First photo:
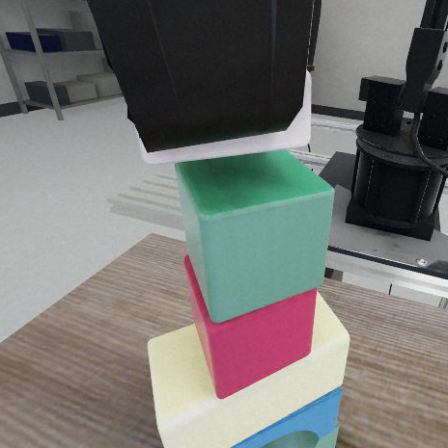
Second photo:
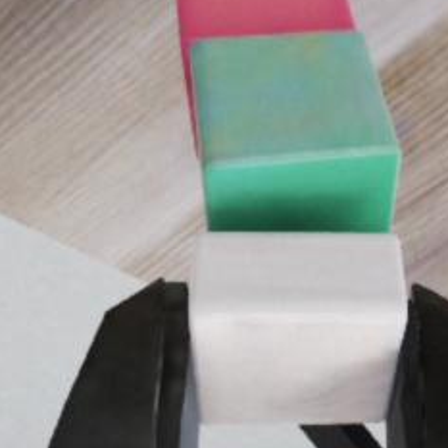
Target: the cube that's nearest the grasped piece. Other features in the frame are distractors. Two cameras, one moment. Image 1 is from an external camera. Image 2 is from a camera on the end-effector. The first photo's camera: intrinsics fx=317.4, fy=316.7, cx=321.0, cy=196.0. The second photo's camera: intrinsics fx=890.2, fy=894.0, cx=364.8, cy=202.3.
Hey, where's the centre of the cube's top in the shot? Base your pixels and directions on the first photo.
(251,172)

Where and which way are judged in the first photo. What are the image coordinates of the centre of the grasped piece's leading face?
(219,140)

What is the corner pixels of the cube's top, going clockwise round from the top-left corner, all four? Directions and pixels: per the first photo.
(172,158), (283,145), (339,188), (198,217)

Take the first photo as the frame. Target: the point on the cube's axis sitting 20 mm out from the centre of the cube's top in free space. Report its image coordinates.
(248,83)

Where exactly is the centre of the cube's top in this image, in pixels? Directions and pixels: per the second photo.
(302,224)

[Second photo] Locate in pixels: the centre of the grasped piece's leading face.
(294,290)

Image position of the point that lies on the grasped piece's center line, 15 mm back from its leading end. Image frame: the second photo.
(295,375)

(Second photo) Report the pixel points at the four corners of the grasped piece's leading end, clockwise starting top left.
(193,225), (398,227), (377,344), (203,345)

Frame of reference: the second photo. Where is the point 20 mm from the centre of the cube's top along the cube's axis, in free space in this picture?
(321,331)

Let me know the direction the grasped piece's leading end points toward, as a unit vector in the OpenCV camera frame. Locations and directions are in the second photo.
[-0.06, -0.74, 0.66]

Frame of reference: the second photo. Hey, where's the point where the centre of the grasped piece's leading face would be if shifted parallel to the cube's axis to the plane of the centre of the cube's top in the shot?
(288,251)

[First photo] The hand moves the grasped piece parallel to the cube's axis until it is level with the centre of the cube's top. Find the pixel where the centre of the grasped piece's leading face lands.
(221,172)

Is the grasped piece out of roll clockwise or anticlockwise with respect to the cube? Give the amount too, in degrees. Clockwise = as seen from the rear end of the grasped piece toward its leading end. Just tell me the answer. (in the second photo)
clockwise, 1 degree

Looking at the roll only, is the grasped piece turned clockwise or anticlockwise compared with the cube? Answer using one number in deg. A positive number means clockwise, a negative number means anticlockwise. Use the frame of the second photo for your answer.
1

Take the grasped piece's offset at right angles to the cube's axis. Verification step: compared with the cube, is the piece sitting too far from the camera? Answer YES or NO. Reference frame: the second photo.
YES

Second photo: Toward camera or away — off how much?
6.0 mm away from the camera.
